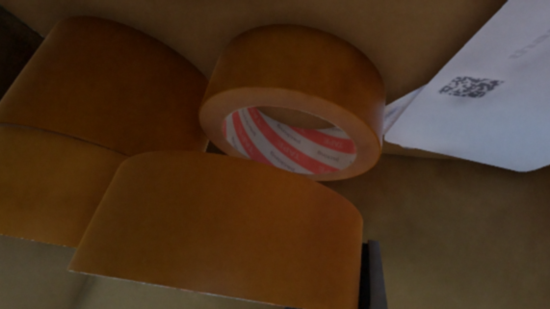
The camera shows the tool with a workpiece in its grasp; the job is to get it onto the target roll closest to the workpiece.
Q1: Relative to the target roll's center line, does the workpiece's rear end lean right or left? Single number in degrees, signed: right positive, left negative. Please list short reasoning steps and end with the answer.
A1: Leading end at (246, 210)
30 mm back along its center line: (228, 282)
If it were straight, that would be at (228, 281)
The difference has a component of 0.7 px right
At about 2.53 px/mm, that's 0.7 / 2.53 = 0.3 mm
Its rear end leans asin(0.3 / 30) = 1° that way, so its leading end points left
Answer: 1
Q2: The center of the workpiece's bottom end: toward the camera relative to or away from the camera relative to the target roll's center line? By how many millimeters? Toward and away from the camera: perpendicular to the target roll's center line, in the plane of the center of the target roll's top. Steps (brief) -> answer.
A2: Leading end at (246, 210), target roll at (289, 147)
Gap along the axis ≈ 43.8 mm
Pushed straight on, it lands at (268, 127)
Its miss has a component of 14.1 px toward the camera
Scale that way ≈ 0.88 px/mm
Offset = 14.1 / 0.88 = 16.0 mm
Answer: 16.0 mm toward
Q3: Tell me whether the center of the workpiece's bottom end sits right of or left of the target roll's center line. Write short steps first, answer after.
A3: Leading end at (246, 210), target roll at (289, 147)
Gap along the axis ≈ 43.8 mm
Pushed straight on, it lands at (268, 127)
Its miss has a component of 24.4 px left
Scale that way ≈ 1.89 px/mm
Offset = 24.4 / 1.89 = 12.9 mm
Answer: Left
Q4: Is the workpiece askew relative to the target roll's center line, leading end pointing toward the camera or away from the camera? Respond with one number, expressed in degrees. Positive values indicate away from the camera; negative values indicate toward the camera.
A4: 5
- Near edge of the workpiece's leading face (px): (250, 158)
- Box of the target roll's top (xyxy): [198, 86, 381, 181]
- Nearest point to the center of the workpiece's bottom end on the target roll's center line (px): (272, 223)
